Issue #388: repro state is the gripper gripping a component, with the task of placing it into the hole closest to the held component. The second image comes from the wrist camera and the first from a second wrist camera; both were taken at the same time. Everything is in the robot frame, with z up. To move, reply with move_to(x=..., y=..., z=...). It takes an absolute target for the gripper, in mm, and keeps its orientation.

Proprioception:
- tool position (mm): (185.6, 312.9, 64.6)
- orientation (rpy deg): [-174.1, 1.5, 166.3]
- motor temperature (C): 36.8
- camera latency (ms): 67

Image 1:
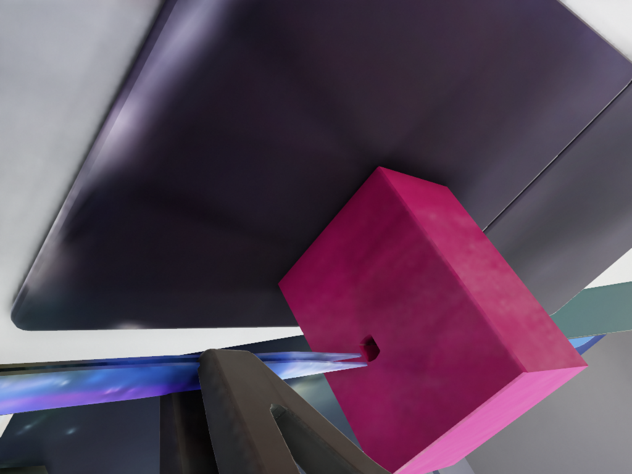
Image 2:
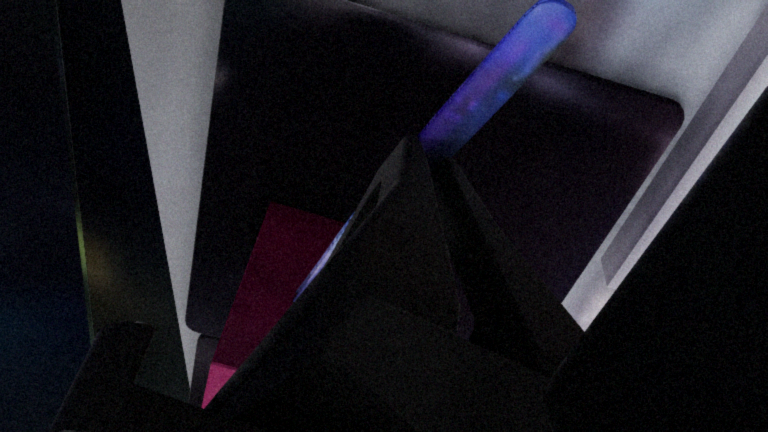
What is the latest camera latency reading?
67 ms
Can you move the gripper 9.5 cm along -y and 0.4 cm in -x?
move_to(x=181.6, y=217.9, z=64.6)
